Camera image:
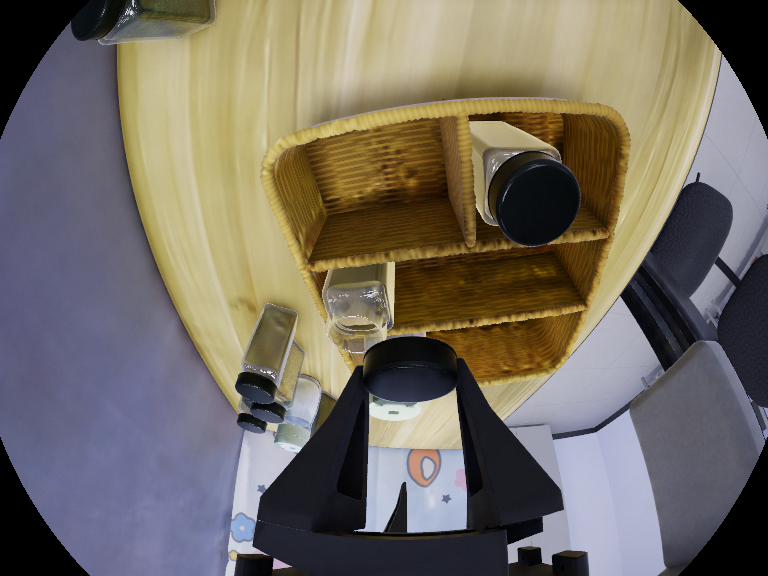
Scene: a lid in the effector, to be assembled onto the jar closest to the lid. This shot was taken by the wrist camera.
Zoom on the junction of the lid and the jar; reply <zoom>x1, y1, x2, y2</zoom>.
<zoom>290, 170, 560, 440</zoom>
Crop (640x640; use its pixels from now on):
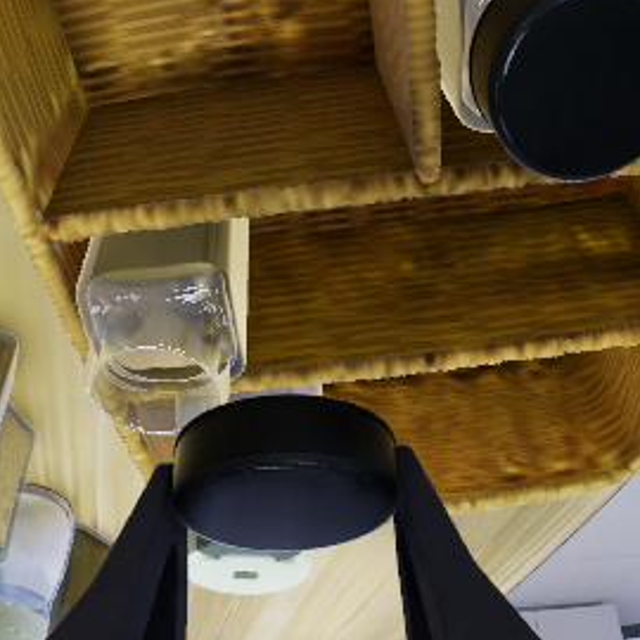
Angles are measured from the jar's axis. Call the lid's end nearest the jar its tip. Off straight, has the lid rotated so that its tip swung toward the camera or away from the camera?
Toward the camera
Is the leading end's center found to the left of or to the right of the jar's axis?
right
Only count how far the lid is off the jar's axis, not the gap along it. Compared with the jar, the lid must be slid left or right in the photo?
Left
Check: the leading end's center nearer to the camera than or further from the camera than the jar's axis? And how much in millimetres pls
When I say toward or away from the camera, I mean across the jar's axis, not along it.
nearer, 24.5 mm
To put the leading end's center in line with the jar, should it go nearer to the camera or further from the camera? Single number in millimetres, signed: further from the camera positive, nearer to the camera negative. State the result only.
+24.5
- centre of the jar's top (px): (154, 394)
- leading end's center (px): (285, 453)
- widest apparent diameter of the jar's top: 148 px
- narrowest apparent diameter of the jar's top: 91 px
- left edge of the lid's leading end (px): (173, 447)
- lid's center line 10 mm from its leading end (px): (285, 499)
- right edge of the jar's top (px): (229, 399)
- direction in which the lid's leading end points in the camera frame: [0.03, -0.73, 0.68]
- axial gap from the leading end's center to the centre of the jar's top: 32.3 mm
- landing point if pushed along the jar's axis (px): (281, 335)
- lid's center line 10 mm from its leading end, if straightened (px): (286, 496)
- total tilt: 6°
